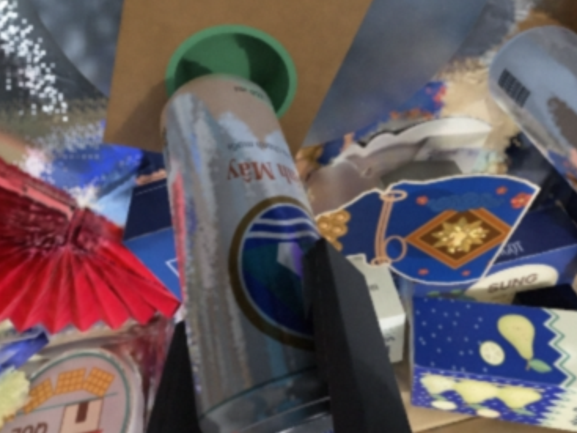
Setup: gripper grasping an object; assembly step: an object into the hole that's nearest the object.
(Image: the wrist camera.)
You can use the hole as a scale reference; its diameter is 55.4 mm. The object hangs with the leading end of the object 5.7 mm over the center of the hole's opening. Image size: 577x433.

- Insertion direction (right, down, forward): [-0.14, -0.61, 0.78]
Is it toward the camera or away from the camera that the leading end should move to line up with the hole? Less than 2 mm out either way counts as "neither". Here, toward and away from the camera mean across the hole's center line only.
Toward
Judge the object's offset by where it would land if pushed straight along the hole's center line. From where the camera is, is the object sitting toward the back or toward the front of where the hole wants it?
back
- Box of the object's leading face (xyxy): [165, 71, 262, 141]
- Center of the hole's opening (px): (232, 85)
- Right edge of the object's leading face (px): (262, 103)
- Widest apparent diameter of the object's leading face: 98 px
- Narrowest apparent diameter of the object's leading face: 68 px
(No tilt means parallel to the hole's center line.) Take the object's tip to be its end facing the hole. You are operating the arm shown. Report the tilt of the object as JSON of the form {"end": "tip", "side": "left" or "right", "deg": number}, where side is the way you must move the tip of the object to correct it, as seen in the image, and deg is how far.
{"end": "tip", "side": "right", "deg": 10}
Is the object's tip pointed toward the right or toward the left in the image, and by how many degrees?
Toward the left, 10°
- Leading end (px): (215, 109)
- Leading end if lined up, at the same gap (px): (233, 92)
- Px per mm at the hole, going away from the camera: 1.8
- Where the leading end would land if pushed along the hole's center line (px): (215, 102)
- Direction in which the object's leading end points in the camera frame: [-0.29, -0.73, 0.62]
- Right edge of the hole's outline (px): (289, 85)
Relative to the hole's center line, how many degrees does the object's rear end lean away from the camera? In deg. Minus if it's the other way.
10
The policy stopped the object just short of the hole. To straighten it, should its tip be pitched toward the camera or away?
Its tip should be pitched away from the camera.
